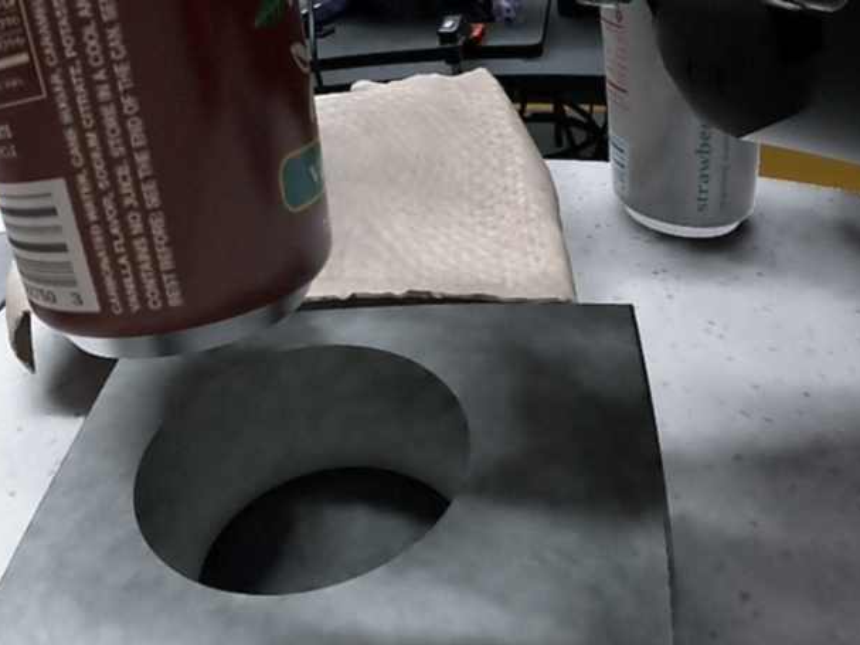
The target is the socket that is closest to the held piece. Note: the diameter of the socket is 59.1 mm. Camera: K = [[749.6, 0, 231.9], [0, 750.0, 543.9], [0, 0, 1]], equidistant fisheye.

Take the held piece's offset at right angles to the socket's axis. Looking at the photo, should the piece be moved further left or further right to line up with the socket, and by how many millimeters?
Further right, 8.8 mm

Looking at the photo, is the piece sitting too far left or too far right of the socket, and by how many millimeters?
Too far left, 8.8 mm

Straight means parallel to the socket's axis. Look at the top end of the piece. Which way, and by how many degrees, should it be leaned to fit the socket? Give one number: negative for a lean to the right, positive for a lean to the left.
+8°

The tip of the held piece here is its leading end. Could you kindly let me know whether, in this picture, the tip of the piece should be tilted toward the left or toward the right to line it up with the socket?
The tip should be tilted toward the right.

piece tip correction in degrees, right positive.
8

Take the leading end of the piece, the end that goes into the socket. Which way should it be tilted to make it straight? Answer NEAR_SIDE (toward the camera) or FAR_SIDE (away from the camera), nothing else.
FAR_SIDE

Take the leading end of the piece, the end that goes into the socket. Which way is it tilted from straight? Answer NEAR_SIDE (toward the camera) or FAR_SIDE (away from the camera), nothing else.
NEAR_SIDE

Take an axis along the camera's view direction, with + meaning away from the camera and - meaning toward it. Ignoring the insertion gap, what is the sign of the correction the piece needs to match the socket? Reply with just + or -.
-

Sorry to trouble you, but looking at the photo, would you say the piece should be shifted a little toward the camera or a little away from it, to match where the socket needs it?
toward

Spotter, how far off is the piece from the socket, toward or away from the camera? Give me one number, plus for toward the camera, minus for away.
-32.6 mm
